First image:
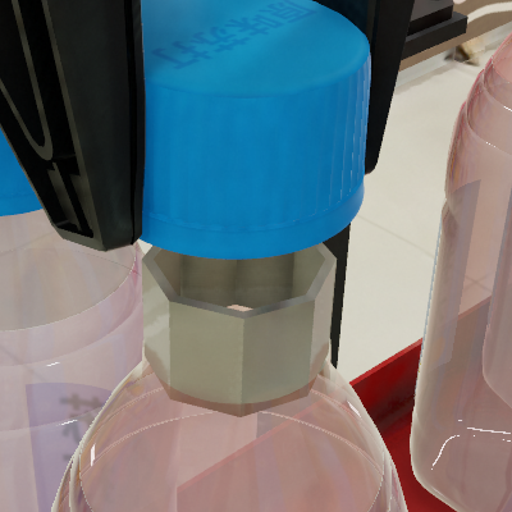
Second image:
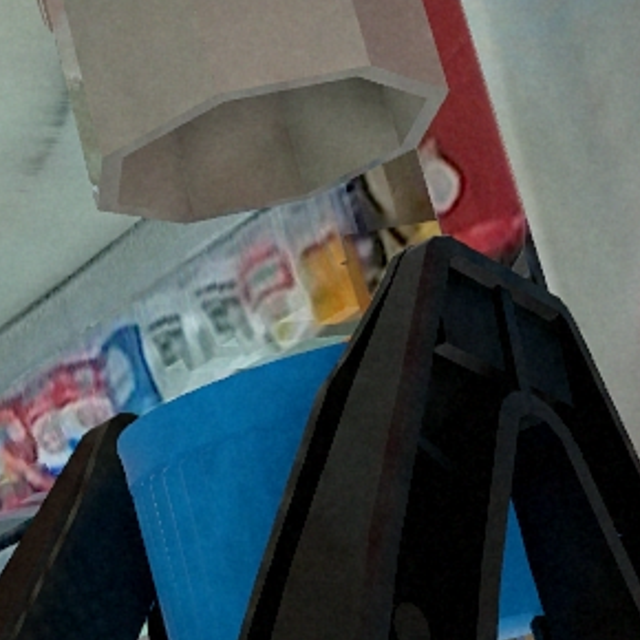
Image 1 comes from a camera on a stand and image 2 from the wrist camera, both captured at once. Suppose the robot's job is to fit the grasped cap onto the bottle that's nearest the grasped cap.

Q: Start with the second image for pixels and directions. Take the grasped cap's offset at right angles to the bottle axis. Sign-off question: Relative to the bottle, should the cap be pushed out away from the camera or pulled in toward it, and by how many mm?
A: In toward the camera, 8 mm

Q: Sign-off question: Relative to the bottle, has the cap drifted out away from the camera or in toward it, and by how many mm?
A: Out away from the camera, 8 mm
